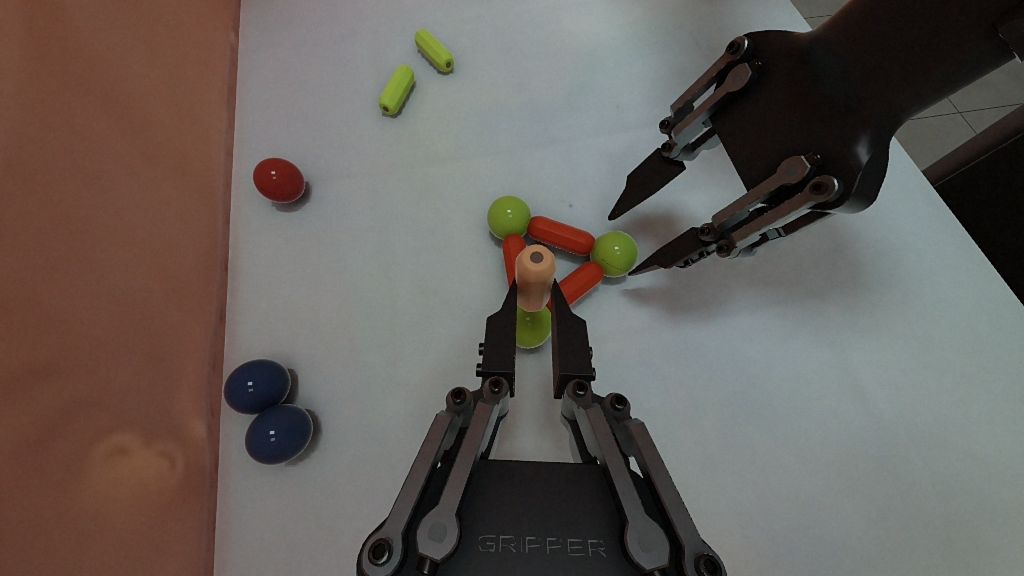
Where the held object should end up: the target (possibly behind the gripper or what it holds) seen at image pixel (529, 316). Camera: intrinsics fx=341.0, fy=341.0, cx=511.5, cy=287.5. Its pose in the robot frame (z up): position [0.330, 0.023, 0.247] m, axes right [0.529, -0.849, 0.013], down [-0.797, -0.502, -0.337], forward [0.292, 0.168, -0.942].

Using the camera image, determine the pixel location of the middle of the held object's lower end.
(529, 315)
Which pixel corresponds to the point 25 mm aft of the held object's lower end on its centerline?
(531, 301)
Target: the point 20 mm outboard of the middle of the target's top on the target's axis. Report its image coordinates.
(531, 307)
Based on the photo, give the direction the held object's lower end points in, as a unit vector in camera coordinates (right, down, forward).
[0.01, 0.40, 0.92]
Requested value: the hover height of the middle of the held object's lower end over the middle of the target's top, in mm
2.1 mm
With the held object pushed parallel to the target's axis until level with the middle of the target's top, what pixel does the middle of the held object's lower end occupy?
(529, 316)
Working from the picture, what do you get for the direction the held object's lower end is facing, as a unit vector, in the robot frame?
[-0.05, -0.06, -1.00]
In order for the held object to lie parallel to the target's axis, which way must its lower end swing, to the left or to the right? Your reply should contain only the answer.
Left
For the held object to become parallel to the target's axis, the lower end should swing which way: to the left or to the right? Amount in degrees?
Left, 2.2°
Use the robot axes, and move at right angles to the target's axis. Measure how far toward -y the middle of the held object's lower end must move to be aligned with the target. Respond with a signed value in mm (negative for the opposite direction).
-0.3
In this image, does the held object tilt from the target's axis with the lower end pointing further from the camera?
No
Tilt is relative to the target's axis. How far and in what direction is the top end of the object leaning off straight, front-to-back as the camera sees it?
3.6° away from the camera
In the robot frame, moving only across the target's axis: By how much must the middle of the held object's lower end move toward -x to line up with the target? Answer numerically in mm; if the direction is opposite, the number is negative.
0.0
